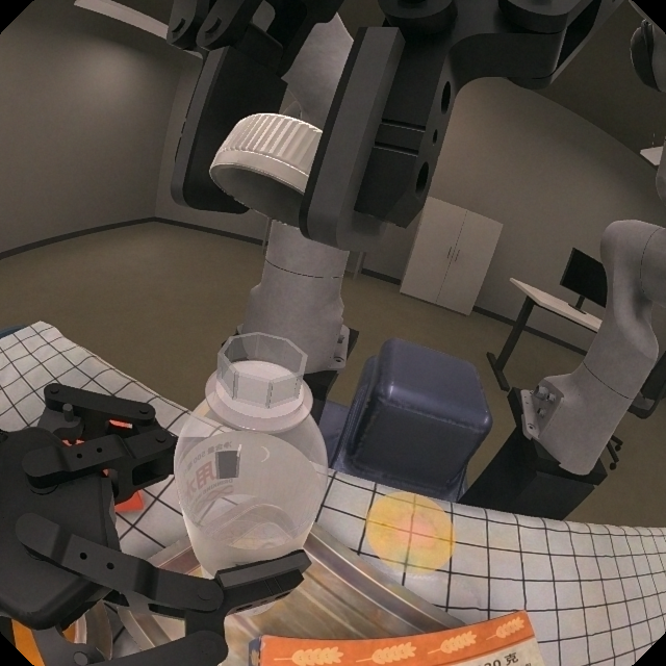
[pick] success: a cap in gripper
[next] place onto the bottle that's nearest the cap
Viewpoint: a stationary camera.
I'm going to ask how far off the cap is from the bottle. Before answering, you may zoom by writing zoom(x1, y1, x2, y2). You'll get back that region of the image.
zoom(50, 120, 440, 510)
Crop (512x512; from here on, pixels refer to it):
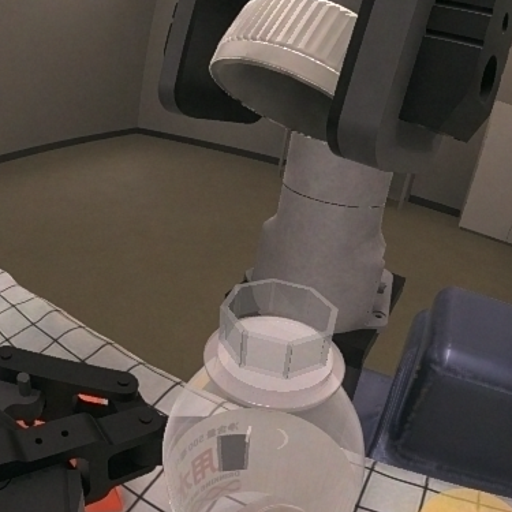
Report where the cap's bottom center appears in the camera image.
(291, 108)
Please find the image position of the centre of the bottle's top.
(280, 308)
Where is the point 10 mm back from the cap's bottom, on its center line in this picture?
(320, 56)
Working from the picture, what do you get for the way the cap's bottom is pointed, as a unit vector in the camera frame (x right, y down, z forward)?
[-0.41, 0.91, 0.02]
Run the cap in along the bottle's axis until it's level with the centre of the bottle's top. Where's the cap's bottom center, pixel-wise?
(259, 320)
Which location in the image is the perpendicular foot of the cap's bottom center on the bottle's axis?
(315, 110)
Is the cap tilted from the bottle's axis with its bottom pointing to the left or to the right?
Left
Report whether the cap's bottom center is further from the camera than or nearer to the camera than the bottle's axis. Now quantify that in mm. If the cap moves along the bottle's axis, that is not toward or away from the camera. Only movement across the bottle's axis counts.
5 mm nearer
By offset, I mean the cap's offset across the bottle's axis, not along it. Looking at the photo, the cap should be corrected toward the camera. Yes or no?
No
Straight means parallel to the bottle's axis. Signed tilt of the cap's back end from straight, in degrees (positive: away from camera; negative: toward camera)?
+21.6°
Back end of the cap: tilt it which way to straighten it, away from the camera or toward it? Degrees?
Toward the camera, 21.6°
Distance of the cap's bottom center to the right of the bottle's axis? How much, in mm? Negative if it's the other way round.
-4
